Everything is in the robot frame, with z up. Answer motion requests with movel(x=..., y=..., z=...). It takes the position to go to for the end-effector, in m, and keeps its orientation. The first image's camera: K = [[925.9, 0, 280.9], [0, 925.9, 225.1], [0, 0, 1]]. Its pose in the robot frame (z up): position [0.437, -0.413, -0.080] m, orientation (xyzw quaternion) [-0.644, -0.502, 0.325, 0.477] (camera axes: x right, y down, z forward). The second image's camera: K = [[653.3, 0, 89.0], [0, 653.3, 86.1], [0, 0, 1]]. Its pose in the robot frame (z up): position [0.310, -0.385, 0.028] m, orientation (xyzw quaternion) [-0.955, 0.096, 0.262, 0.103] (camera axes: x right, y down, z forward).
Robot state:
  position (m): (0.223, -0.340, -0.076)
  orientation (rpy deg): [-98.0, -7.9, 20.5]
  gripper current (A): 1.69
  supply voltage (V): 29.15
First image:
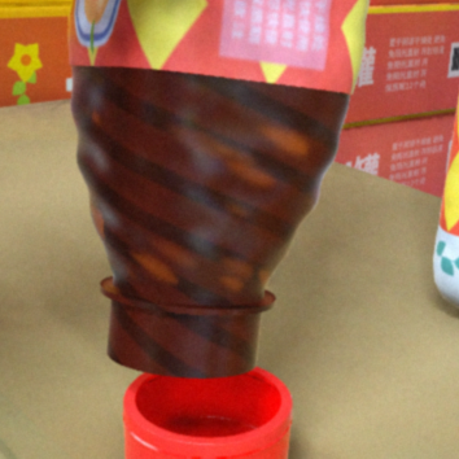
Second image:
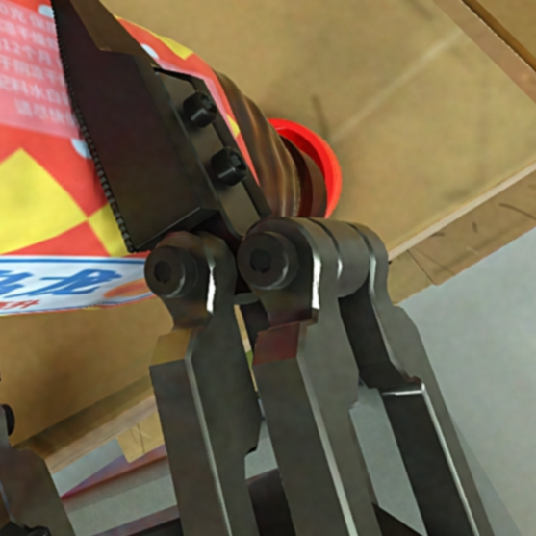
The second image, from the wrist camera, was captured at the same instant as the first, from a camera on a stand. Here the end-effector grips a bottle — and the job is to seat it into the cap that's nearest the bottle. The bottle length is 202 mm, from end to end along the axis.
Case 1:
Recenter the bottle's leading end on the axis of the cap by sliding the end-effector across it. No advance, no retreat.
movel(x=0.220, y=-0.333, z=-0.076)

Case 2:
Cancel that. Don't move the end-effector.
movel(x=0.223, y=-0.340, z=-0.076)
